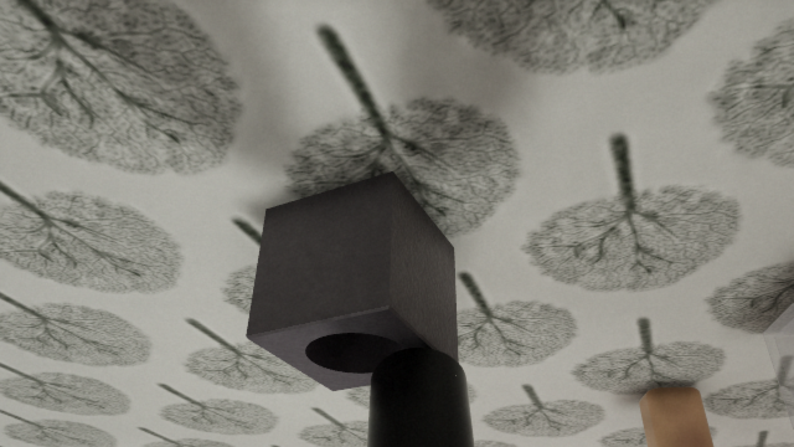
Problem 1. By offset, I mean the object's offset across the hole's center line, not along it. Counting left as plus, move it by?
13.5 mm
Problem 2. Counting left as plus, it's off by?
-13.5 mm
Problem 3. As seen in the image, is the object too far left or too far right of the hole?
Too far right
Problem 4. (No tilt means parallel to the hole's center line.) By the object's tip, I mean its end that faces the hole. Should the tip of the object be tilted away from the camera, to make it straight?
No
